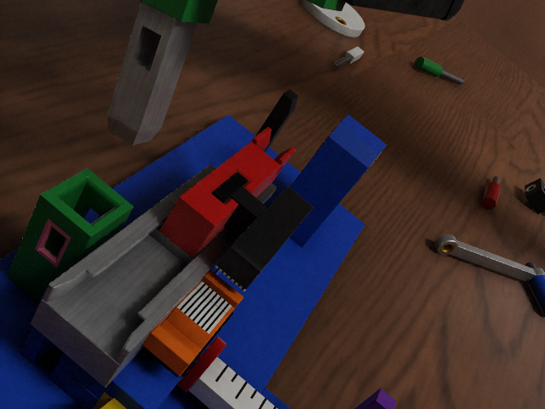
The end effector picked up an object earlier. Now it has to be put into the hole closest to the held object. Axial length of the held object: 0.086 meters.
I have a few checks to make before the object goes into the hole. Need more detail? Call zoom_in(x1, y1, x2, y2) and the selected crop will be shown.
zoom_in(0, 0, 290, 290)
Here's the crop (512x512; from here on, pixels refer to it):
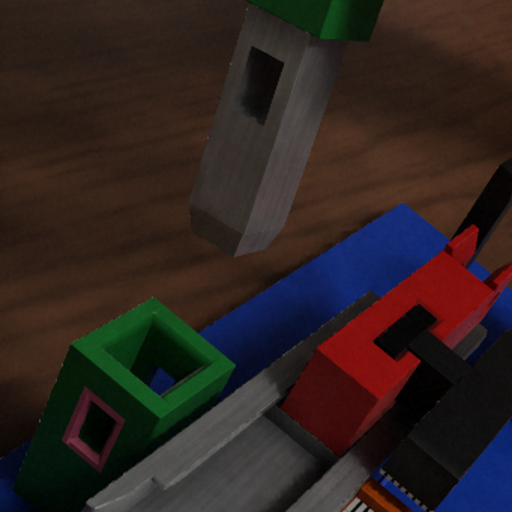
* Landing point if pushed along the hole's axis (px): [179, 342]
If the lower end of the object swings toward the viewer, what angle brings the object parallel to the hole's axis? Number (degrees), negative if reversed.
-14
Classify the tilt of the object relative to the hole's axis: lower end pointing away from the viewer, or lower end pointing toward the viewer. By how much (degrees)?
Toward, 14 degrees
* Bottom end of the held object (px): [228, 241]
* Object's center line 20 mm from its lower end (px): [258, 149]
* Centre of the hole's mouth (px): [157, 354]
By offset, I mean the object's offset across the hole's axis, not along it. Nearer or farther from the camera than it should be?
farther
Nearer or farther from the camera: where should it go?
nearer
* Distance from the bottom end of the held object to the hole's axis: 6.9 mm
